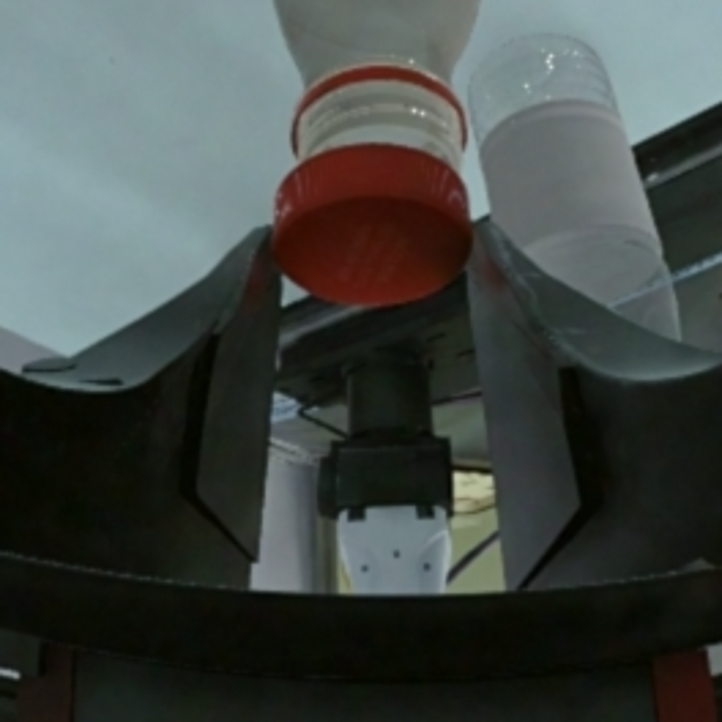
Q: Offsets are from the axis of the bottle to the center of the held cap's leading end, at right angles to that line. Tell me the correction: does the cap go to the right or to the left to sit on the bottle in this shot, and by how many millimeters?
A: To the right, 2.1 millimeters
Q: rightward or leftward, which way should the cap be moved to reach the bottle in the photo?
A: rightward
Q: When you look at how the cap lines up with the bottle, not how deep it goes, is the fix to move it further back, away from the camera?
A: Yes
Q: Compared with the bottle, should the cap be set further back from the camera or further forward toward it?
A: Further back
